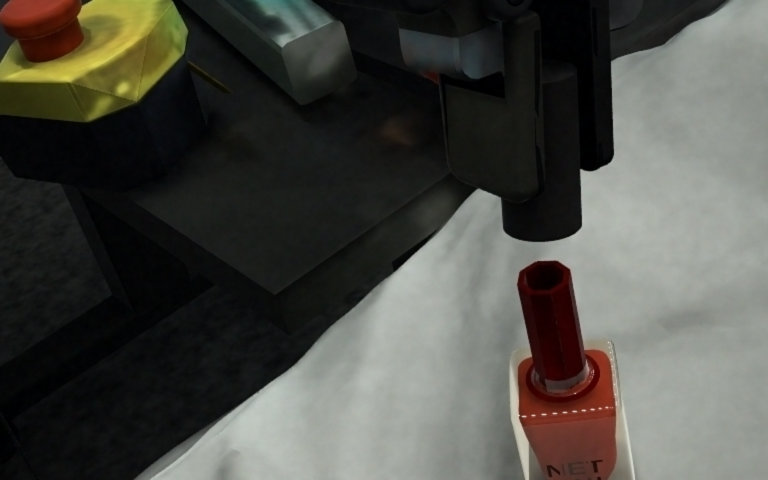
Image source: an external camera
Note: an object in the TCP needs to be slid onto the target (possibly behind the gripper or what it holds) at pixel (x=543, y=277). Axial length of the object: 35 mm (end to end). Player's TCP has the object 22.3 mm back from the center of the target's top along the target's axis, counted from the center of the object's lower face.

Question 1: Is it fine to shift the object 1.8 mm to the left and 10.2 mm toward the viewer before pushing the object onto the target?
Not yet. That move goes the wrong way. Swing the object's upper end 7 degrees to the left and 14 degrees toward the viewer, pivoting on its bottom. Move the object 1.8 mm to the left and 10.2 mm away from the viewer. Then push it straight on.
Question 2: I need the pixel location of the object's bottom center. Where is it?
[542, 226]
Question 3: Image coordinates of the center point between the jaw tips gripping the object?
[532, 168]
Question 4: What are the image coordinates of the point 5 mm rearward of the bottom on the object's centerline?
[541, 204]
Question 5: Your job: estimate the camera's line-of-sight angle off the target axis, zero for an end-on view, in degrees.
50 degrees
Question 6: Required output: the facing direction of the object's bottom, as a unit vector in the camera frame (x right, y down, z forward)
[0.10, 0.91, 0.40]
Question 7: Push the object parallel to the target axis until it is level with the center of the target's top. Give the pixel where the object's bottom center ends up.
[556, 304]
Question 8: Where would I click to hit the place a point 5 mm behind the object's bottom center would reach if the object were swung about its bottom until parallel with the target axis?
[538, 208]
